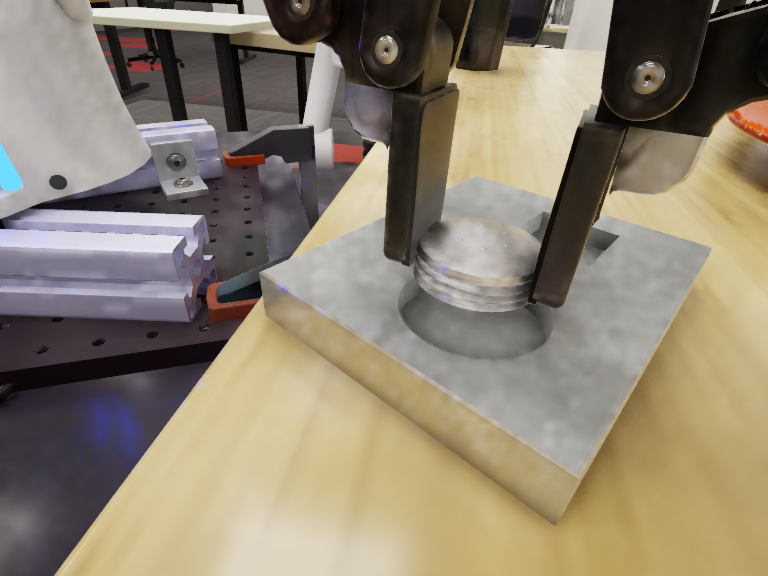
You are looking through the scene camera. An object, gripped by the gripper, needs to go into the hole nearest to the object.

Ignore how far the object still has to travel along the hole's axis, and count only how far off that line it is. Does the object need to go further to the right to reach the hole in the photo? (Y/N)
Y
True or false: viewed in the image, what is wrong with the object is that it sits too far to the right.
False
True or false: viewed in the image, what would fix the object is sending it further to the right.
True
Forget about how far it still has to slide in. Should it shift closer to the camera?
Yes
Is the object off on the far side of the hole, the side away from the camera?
Yes
